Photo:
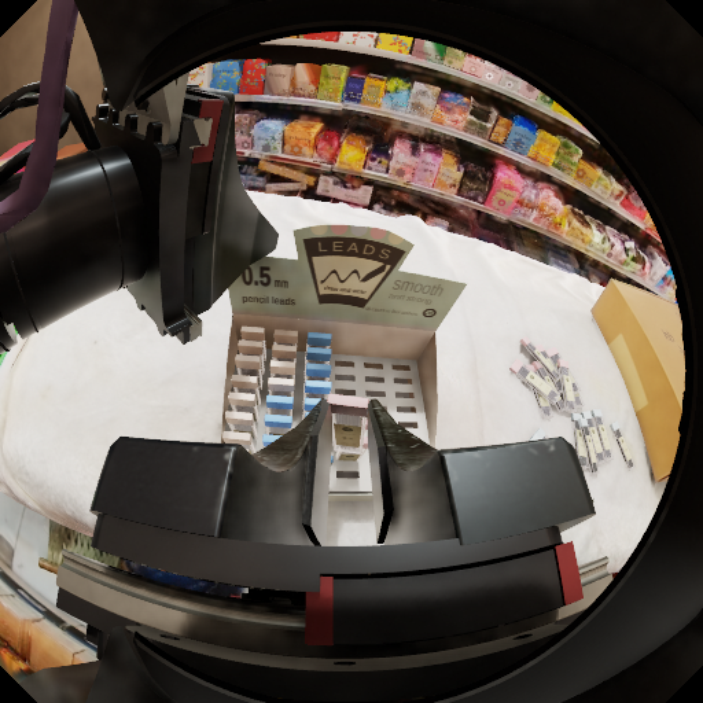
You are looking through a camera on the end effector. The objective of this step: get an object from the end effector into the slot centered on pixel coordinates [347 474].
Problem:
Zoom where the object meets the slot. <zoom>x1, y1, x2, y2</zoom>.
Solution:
<zoom>260, 370, 400, 510</zoom>
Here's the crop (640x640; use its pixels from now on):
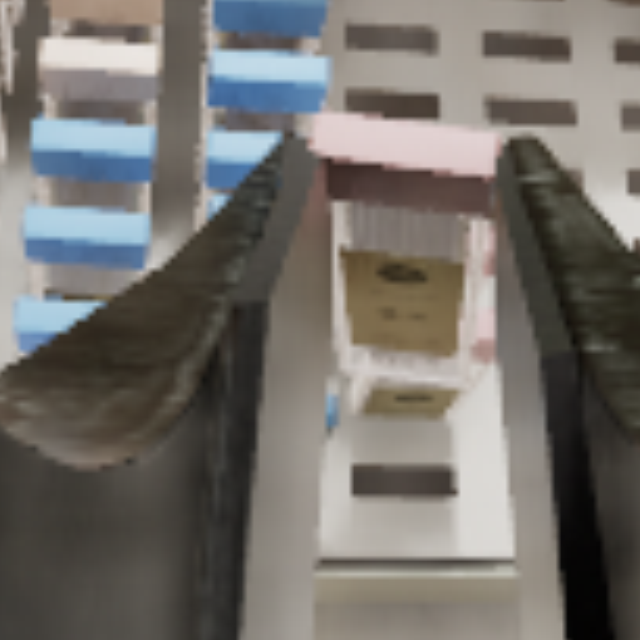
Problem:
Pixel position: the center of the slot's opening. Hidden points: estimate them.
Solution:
x=404, y=482
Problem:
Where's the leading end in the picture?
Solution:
x=406, y=364
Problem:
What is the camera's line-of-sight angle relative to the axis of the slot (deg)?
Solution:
16
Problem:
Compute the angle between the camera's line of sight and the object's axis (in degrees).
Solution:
17
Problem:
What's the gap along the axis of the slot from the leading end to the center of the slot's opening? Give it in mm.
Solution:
Hard to tell at this size: about 27 to 53 mm. A closer look would settle it.
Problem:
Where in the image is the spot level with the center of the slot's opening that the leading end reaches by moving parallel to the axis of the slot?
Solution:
x=365, y=433
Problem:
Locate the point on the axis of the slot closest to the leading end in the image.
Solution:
x=451, y=421
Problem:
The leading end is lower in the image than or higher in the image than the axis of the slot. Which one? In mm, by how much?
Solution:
8.0 mm higher
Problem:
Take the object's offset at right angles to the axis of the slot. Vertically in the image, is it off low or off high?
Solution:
High
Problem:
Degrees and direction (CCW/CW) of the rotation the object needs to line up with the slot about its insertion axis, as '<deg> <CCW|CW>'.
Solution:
9 CCW
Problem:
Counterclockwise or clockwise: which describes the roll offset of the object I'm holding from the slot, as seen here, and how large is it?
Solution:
Clockwise, 9°.
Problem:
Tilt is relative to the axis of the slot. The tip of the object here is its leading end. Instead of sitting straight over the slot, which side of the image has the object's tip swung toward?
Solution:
Right
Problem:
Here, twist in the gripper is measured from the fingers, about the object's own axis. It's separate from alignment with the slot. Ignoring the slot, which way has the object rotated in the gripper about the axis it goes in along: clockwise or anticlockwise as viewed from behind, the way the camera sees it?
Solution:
clockwise
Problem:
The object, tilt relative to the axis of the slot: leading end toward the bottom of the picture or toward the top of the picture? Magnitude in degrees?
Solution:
1° up
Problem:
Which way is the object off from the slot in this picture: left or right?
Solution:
left
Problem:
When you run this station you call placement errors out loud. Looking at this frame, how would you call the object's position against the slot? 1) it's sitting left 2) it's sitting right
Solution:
1
